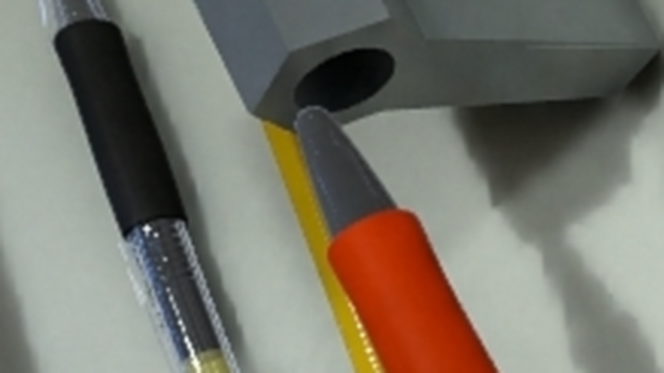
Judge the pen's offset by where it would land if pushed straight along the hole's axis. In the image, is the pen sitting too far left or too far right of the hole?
Left
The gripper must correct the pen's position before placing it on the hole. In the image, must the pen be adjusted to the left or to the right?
To the right
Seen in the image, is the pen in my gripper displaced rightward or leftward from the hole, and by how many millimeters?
Leftward, 5.5 mm
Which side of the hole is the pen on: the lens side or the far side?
the far side
